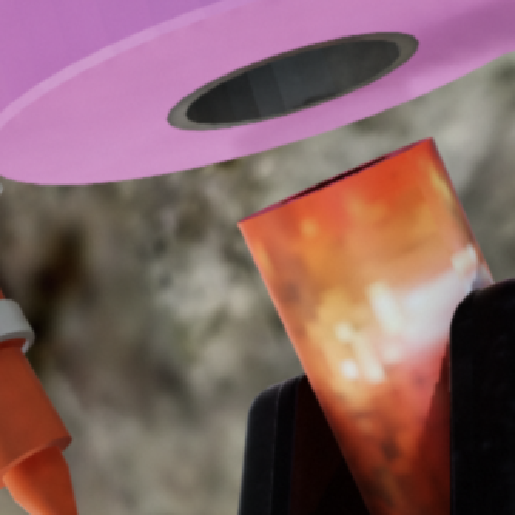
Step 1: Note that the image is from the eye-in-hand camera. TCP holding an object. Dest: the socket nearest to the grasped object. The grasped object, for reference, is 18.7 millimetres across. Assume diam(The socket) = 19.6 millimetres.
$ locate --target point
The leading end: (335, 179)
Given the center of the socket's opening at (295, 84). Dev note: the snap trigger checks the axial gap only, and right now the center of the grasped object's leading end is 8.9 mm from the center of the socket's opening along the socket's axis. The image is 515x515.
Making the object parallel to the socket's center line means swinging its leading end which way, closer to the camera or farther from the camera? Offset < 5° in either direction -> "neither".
farther

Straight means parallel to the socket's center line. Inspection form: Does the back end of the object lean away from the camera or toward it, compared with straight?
The back end leans 10° away from the camera.

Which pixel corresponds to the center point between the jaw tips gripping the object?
(448, 393)

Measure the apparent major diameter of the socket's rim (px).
227

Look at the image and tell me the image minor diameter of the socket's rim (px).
52

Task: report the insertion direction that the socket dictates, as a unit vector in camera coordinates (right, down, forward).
[-0.33, -0.93, 0.15]

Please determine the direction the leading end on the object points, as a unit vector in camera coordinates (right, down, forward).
[-0.40, -0.92, -0.04]

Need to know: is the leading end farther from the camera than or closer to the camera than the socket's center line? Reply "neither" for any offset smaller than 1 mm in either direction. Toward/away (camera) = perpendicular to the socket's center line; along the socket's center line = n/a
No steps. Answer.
farther

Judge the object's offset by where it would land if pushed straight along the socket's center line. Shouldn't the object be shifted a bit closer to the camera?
Yes

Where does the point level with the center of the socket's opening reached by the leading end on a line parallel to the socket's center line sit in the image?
(305, 85)
